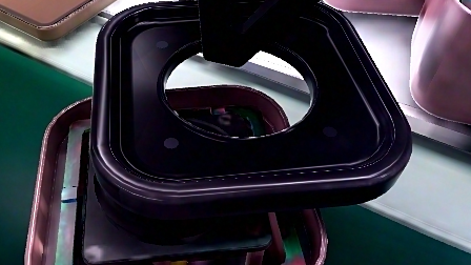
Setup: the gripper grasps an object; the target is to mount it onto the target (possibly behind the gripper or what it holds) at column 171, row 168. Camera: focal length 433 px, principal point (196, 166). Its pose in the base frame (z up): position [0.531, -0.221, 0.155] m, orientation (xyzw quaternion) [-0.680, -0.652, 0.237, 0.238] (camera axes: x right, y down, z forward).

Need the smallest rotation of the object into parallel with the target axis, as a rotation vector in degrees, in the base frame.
[1, -1, 0]
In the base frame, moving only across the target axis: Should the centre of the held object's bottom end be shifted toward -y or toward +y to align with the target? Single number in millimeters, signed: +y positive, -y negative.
-21.5
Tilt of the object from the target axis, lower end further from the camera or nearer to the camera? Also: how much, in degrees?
1° further
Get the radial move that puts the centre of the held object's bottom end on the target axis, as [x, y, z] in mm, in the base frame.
[22.9, -21.5, 0.0]
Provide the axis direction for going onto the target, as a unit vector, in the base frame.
[0.00, 0.00, -1.00]
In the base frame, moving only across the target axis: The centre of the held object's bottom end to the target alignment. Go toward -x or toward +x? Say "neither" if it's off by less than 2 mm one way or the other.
+x
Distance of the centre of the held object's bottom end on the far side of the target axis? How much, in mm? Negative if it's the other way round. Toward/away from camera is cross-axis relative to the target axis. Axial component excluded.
24.0
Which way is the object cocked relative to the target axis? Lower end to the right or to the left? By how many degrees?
1° left
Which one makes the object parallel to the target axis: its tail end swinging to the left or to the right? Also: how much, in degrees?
1° left
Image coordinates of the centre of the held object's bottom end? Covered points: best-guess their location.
(237, 95)
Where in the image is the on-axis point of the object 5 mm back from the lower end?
(238, 83)
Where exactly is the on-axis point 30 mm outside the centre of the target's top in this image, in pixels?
(164, 92)
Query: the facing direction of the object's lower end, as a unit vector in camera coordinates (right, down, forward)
[-0.01, 0.62, 0.78]
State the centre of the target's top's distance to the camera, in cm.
13.0 cm
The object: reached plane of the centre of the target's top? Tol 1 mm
no
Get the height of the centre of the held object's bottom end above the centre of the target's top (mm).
7.9
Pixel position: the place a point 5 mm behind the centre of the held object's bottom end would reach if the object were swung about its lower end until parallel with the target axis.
(238, 83)
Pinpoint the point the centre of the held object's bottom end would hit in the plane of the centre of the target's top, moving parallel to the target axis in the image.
(235, 113)
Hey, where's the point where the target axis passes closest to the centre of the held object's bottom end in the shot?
(169, 151)
